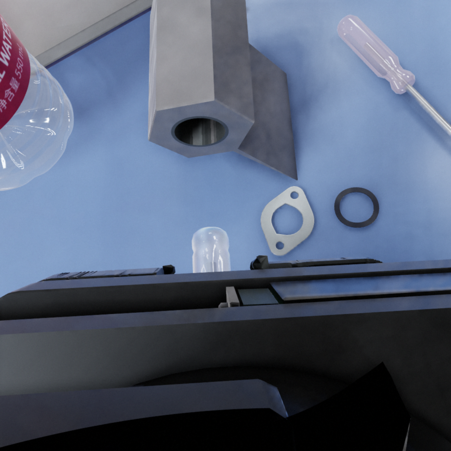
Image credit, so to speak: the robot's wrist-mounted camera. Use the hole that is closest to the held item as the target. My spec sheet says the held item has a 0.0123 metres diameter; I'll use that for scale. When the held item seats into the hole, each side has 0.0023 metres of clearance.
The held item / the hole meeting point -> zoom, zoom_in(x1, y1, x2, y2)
zoom_in(60, 60, 290, 290)
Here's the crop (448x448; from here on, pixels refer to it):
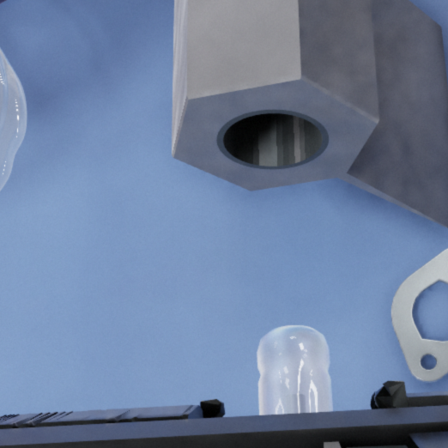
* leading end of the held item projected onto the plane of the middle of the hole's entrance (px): (286, 172)
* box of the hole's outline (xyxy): [223, 113, 322, 166]
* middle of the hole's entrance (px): (272, 141)
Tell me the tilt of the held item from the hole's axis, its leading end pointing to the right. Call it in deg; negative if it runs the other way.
-1
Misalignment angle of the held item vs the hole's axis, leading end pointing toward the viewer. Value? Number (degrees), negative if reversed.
0
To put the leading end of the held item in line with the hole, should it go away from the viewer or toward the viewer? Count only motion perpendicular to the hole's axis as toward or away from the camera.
toward
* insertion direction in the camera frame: [-0.04, -0.94, 0.34]
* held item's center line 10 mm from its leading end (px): (294, 384)
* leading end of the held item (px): (292, 329)
